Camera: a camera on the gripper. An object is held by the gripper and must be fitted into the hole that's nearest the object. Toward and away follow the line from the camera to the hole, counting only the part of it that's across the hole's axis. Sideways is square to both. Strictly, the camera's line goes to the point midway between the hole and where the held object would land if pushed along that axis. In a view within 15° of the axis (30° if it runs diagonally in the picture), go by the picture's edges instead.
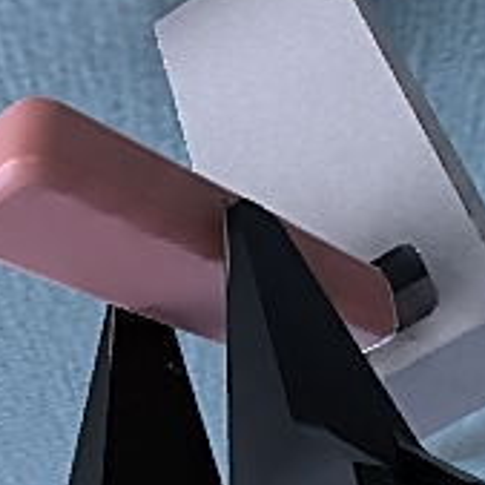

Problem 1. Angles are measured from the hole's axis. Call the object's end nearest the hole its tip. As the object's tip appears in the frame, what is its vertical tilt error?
Tip tilted up
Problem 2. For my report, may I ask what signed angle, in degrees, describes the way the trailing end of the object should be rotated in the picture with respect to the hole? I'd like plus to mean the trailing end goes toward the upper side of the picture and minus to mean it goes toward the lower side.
+7.6°
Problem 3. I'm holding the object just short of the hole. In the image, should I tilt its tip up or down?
Down
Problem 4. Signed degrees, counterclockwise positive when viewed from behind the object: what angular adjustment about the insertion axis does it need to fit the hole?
+10.9
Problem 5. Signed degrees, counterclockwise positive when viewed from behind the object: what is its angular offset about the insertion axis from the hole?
-10.9
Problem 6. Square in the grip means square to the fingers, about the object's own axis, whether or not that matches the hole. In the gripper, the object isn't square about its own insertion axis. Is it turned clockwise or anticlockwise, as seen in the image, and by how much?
clockwise, 7.0°
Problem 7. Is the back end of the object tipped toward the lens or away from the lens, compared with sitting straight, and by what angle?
Away from the lens, 9.3°
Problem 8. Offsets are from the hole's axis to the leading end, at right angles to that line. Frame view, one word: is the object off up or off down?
down
